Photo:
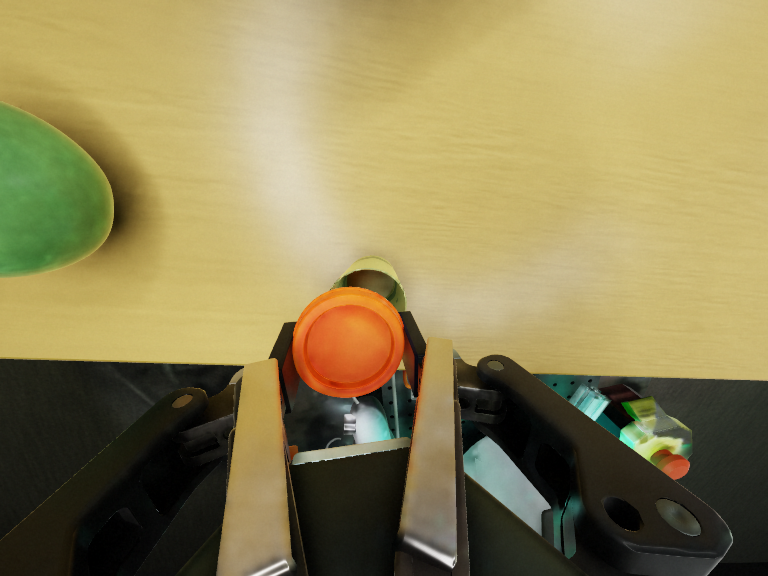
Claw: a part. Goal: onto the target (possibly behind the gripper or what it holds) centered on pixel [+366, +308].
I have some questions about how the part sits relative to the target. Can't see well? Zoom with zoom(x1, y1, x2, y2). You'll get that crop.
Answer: zoom(200, 200, 420, 420)
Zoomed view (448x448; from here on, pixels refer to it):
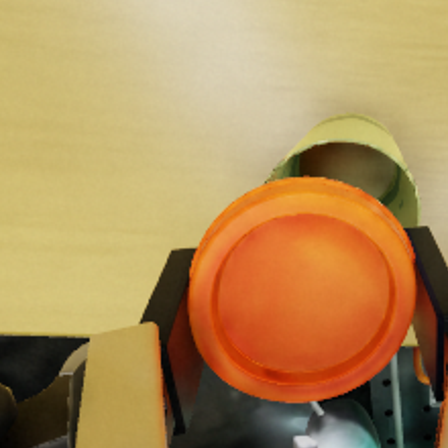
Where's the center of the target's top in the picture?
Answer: (339, 220)
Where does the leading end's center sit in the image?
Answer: (304, 287)
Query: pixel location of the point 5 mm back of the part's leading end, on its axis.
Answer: (303, 297)
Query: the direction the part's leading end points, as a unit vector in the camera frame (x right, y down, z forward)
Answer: [-0.10, -0.26, 0.96]
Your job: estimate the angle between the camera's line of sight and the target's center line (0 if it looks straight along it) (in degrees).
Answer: 26
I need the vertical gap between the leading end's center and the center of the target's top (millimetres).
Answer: 23.9
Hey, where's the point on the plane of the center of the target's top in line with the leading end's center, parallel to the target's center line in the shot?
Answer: (308, 238)
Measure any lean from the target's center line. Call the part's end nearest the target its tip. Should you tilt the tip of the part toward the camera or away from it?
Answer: toward
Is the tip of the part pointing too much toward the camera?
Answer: No
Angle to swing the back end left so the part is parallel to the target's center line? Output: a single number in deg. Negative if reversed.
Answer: +1
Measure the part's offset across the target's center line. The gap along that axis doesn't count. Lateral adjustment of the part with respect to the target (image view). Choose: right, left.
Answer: Right
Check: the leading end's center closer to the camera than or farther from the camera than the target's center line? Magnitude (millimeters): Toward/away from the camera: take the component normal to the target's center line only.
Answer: 5.7 mm farther
